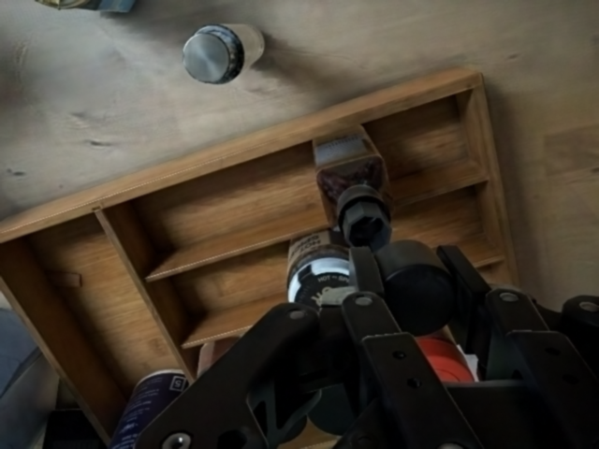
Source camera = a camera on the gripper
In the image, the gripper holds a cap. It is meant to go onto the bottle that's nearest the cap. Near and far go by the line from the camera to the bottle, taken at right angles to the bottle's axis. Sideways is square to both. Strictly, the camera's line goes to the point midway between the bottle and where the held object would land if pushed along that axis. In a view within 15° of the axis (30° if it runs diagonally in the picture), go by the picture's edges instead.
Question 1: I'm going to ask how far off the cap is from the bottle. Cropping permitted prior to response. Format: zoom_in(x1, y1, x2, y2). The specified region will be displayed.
zoom_in(320, 170, 500, 350)
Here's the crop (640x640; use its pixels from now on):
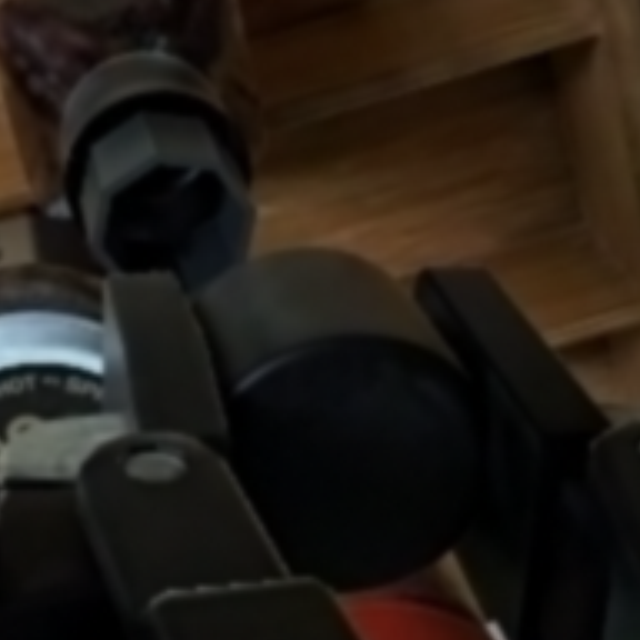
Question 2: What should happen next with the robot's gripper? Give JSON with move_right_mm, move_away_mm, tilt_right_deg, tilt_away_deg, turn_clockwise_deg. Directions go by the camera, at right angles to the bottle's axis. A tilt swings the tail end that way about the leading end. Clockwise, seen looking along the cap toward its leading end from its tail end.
{"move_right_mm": -7.8, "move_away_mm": 4.3, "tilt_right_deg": -1, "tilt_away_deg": 1, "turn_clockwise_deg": 0}
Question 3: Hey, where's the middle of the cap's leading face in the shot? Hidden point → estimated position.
(299, 364)
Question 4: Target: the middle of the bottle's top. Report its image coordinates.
(173, 230)
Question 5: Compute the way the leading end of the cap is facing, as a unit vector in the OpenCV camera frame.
[-0.01, -0.38, 0.93]
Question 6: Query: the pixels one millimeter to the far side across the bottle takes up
7.0
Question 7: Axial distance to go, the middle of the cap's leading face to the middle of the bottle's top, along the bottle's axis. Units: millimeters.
48.6 mm
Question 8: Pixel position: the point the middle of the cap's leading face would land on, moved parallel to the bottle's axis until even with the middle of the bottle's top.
(221, 180)
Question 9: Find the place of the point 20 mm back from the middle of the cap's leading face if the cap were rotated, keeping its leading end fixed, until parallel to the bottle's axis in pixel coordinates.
(344, 472)
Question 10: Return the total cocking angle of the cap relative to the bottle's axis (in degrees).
1°
